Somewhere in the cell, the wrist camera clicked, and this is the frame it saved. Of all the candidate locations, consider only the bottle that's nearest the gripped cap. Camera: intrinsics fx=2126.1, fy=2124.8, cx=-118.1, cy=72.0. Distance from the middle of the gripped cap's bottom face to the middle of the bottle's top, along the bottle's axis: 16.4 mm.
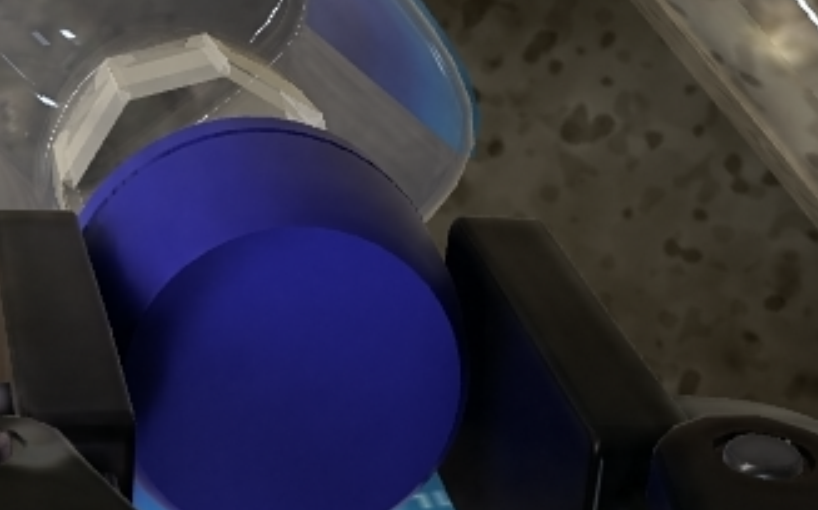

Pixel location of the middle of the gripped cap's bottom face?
[242, 296]
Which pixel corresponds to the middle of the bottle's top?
[205, 201]
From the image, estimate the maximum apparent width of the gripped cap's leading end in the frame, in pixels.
381 px
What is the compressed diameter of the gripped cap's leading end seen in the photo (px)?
353 px
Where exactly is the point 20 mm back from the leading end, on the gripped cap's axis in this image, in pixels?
[287, 381]
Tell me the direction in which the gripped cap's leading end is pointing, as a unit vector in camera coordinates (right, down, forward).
[0.00, -0.22, 0.98]
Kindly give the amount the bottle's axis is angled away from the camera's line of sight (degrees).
14°
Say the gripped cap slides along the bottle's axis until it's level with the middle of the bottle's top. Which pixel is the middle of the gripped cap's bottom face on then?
[219, 248]
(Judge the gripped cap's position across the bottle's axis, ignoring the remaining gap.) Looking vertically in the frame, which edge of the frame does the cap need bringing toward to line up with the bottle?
The top edge
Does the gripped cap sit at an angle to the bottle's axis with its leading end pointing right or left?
Left
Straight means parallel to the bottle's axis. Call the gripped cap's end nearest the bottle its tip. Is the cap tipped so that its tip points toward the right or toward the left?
Its tip points toward the left.
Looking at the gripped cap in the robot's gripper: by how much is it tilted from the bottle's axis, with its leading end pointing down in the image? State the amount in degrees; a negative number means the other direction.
-3
